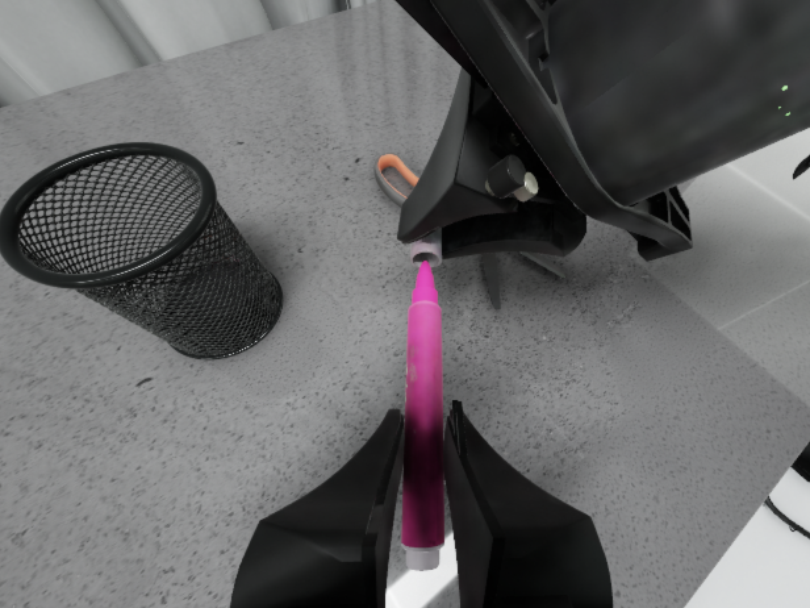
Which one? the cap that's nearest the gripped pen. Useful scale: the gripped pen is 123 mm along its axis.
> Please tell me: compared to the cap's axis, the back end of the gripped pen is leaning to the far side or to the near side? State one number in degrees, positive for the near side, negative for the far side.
0
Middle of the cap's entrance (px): x=425, y=260
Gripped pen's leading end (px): x=425, y=261
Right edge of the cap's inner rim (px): x=439, y=260
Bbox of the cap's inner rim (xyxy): [412, 252, 438, 268]
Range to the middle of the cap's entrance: 15.9 cm
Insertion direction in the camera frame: [-0.02, -0.94, 0.35]
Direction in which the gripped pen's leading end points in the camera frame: [-0.01, -0.94, 0.35]
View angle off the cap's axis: 54°

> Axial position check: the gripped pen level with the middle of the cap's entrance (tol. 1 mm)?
Yes
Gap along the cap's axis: 1 mm
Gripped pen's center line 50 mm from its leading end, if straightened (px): x=425, y=361
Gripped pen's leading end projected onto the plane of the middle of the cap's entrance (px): x=425, y=260
